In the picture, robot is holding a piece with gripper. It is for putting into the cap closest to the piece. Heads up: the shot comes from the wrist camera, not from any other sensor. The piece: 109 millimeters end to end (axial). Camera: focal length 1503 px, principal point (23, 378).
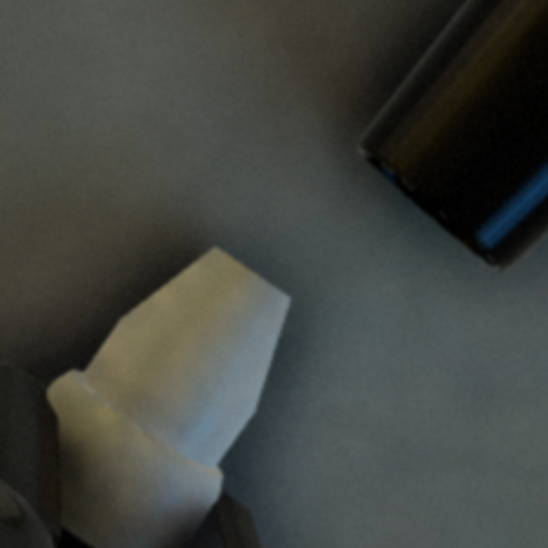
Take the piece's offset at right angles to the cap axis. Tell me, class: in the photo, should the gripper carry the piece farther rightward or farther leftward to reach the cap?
It should carry it farther rightward.
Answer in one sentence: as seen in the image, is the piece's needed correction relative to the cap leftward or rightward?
Its needed correction is rightward.
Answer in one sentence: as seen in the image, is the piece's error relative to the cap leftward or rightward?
Its error is leftward.
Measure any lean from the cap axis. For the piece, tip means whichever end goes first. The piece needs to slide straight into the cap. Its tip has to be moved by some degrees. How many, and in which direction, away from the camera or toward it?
2.7 degrees, toward the camera.
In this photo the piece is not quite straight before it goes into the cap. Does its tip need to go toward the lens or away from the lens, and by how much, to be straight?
Toward the lens, 2.7°
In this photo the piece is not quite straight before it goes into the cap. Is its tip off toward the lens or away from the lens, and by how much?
Away from the lens, 2.7°
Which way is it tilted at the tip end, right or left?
left
